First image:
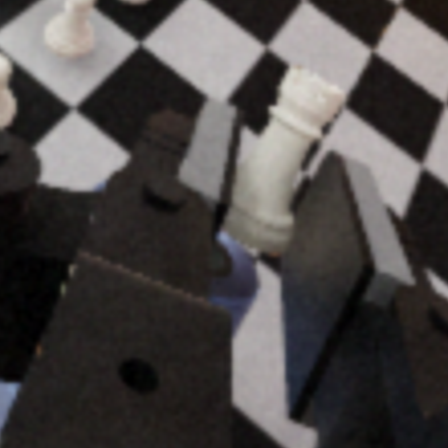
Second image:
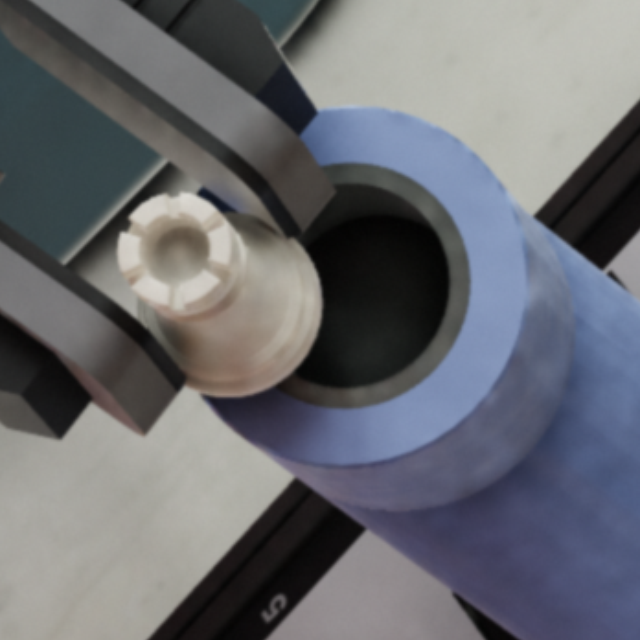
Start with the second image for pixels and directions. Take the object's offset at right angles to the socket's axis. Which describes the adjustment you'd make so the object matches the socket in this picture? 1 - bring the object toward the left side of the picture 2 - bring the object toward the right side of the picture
2
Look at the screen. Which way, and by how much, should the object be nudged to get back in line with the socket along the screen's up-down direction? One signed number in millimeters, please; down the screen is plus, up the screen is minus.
-3.3 mm
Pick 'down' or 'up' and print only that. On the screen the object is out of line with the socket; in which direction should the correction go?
up
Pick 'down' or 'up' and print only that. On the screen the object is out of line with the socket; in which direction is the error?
down
